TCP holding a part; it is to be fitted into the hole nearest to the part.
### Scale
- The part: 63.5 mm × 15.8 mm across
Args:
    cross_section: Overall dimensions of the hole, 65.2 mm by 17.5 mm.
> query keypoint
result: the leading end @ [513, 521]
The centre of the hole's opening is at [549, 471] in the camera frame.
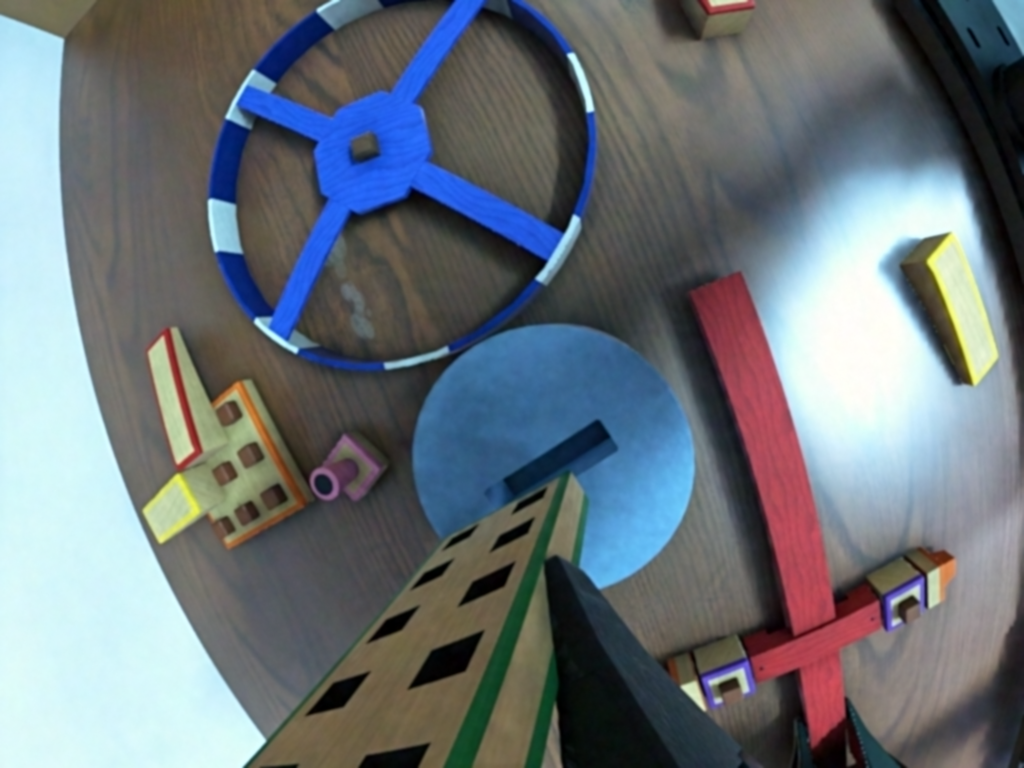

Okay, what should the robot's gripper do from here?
Twist the part 2 deg anticlockwise, as seen from its back end. Shift the part 6.8 mm to the right and 15.0 mm nearer to the camera. Then slide it straight in.
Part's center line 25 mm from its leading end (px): [500, 546]
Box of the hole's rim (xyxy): [482, 417, 619, 520]
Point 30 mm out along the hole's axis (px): [542, 494]
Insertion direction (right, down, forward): [0.17, -0.13, 0.98]
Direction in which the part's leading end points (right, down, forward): [0.20, -0.10, 0.98]
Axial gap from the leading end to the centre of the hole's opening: 31.8 mm
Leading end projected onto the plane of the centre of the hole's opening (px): [524, 494]
